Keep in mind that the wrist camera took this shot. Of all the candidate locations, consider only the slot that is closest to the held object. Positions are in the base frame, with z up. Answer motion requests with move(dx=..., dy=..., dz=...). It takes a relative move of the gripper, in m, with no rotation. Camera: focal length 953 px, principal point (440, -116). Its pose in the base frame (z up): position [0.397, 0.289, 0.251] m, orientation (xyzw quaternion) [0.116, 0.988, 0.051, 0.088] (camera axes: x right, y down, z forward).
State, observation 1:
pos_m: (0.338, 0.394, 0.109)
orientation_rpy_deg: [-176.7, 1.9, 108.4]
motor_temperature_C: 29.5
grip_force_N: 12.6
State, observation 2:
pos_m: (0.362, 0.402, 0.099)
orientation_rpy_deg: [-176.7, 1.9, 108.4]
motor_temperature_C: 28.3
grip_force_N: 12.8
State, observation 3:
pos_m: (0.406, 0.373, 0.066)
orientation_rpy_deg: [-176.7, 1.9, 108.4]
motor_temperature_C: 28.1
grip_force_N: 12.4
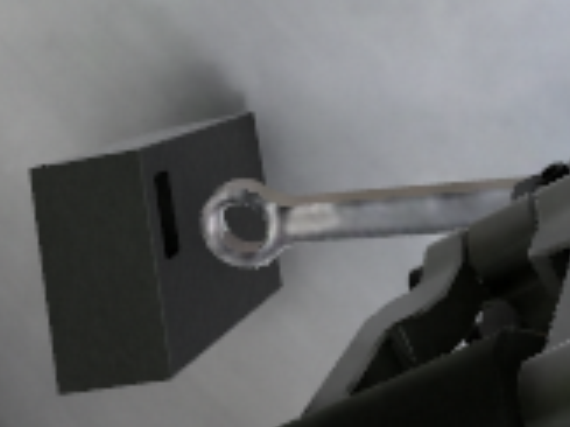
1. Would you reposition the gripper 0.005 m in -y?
move(dx=0.000, dy=-0.005, dz=0.000)
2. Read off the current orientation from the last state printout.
[-176.7, 1.9, 108.4]
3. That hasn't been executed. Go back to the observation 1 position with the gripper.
move(dx=-0.068, dy=0.021, dz=0.043)
